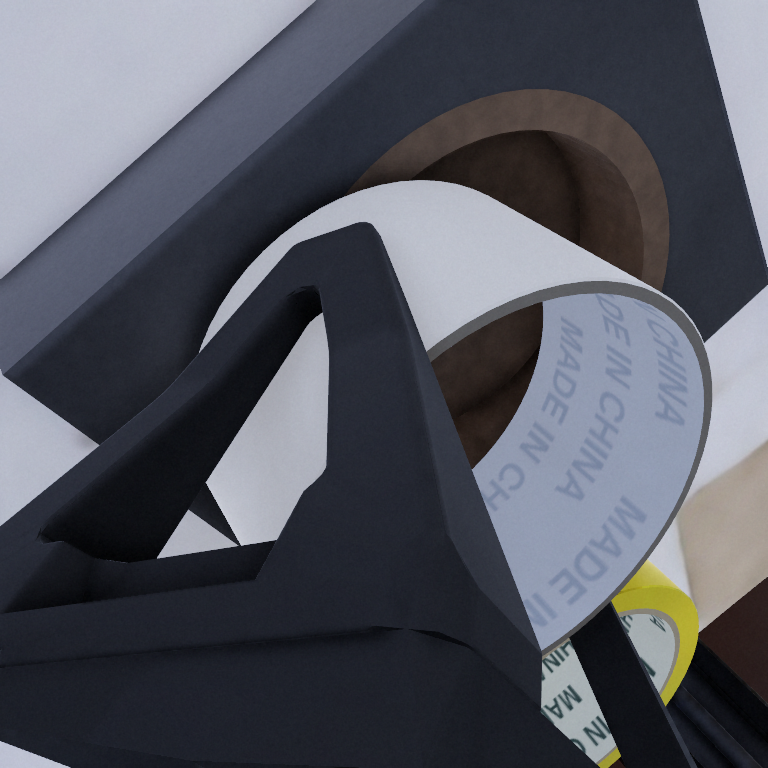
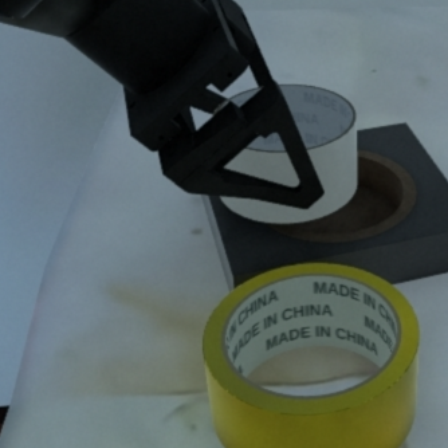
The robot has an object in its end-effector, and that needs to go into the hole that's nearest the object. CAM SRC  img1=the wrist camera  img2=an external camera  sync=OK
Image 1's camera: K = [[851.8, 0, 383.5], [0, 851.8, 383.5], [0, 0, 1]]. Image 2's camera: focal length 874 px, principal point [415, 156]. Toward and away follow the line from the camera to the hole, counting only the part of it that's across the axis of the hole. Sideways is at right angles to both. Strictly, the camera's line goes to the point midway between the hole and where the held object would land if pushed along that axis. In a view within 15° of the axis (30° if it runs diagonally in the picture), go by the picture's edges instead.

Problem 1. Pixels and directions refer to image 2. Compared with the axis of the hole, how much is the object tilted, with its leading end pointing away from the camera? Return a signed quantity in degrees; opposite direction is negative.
-1

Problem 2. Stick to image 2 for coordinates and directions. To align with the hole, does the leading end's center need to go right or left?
right

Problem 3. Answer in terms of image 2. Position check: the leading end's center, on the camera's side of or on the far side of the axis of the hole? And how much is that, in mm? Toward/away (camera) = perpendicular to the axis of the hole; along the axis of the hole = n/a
far side, 5.7 mm

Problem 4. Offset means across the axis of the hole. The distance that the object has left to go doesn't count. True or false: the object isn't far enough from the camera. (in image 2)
False
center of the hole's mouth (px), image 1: [491, 326]
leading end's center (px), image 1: [387, 379]
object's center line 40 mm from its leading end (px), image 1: [503, 495]
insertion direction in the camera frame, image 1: [-0.47, -0.49, 0.73]
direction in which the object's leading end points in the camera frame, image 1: [-0.47, -0.48, 0.74]
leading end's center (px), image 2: [288, 183]
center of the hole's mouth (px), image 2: [333, 191]
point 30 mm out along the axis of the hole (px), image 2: [332, 147]
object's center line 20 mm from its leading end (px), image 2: [286, 154]
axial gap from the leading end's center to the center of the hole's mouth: 3.0 mm
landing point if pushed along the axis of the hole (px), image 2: [288, 187]
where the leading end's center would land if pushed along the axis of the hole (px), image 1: [380, 372]

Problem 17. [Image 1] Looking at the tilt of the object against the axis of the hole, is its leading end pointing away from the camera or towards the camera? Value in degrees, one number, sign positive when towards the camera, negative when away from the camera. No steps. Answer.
-1
